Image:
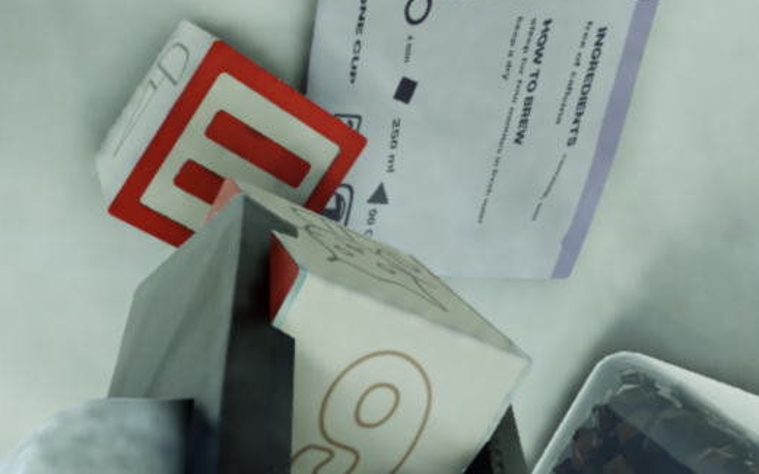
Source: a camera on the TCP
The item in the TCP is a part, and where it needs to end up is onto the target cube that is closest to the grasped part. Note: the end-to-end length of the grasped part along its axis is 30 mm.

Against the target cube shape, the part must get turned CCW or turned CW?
CW
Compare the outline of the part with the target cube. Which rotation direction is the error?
Counterclockwise
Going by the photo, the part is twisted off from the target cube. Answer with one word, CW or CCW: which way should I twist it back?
CW
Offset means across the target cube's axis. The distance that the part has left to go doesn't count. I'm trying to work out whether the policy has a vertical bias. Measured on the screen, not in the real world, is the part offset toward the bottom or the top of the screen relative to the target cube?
Bottom
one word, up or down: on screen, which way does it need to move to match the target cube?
up
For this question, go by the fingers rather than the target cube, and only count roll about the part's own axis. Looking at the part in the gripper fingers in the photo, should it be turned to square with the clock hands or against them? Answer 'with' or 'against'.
with
